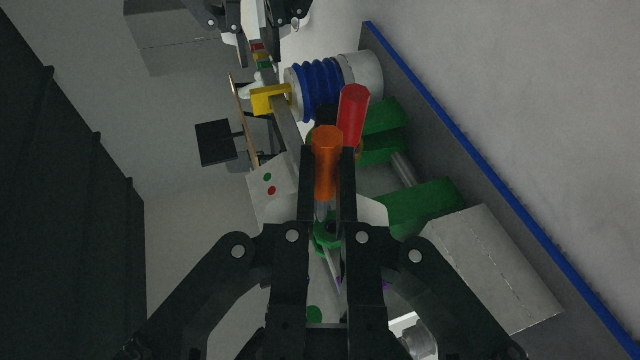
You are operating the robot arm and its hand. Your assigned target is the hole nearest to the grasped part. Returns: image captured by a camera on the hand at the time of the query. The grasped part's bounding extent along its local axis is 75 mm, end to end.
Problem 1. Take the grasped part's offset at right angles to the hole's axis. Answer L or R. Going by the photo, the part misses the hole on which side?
L
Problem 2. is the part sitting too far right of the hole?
no
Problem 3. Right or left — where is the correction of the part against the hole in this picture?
Right
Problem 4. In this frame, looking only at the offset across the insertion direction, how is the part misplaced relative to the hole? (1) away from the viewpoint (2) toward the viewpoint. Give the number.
2
